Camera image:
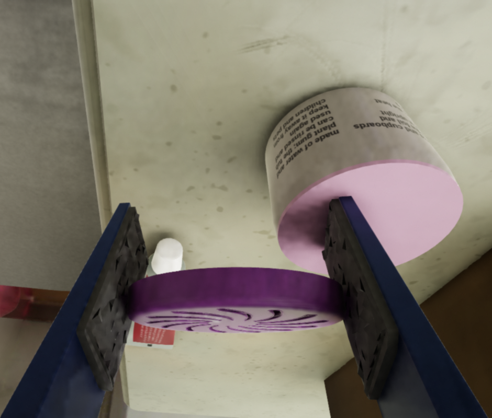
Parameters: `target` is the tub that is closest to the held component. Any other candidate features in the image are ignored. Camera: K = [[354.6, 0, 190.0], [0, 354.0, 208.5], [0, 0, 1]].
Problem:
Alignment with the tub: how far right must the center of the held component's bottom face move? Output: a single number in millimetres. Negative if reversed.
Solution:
44
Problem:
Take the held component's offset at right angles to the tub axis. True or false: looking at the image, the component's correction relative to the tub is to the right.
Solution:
True
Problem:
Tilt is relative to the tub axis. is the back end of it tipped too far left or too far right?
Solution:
left
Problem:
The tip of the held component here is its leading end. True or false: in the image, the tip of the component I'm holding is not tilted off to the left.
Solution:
True
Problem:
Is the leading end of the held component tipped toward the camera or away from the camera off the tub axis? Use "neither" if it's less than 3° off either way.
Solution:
Toward
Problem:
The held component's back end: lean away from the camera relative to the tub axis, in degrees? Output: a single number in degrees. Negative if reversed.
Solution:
18
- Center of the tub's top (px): [364, 228]
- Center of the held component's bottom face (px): [232, 294]
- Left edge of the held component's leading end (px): [139, 299]
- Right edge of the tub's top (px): [462, 211]
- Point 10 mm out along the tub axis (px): [374, 253]
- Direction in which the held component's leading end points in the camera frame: [0.02, -0.91, 0.42]
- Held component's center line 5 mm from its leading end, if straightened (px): [233, 309]
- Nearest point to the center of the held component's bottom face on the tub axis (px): [388, 289]
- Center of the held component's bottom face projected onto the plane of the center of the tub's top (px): [229, 236]
